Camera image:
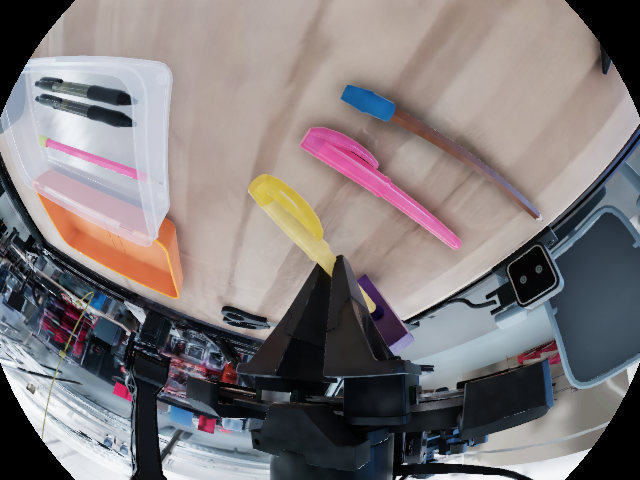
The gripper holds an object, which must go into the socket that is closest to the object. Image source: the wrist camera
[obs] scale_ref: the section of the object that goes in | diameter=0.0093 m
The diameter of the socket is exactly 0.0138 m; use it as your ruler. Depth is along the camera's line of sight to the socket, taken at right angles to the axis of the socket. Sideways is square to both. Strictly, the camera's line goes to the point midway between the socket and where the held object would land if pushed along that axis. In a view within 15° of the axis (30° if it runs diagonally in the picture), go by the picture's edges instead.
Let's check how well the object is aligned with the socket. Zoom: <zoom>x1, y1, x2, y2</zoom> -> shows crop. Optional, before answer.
<zoom>330, 250, 430, 350</zoom>
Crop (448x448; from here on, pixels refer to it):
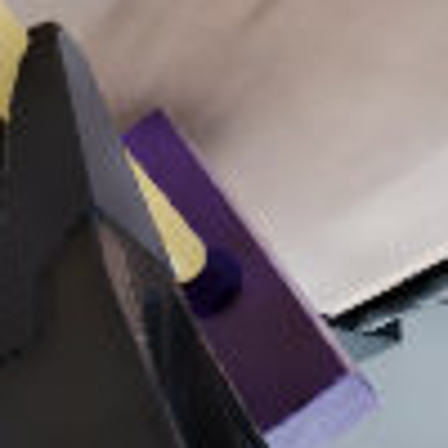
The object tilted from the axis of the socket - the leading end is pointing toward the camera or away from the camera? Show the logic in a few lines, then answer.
Leading end at (184, 261)
50 mm back along its center line: (67, 133)
If it were straight, that would be at (39, 133)
The difference has a component of 20.3 px toward the camera
At about 5.03 px/mm, that's 20.3 / 5.03 = 4.0 mm
Its tail end leans asin(4.0 / 50) = 5° that way, so its leading end points away from the camera
Answer: away
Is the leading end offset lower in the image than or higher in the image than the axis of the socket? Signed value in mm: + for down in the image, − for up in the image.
-0.2
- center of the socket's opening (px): (207, 282)
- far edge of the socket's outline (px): (183, 262)
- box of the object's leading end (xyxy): [160, 237, 207, 284]
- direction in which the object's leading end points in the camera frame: [0.50, 0.58, 0.64]
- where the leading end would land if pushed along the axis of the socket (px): (197, 273)
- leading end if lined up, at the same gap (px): (193, 270)
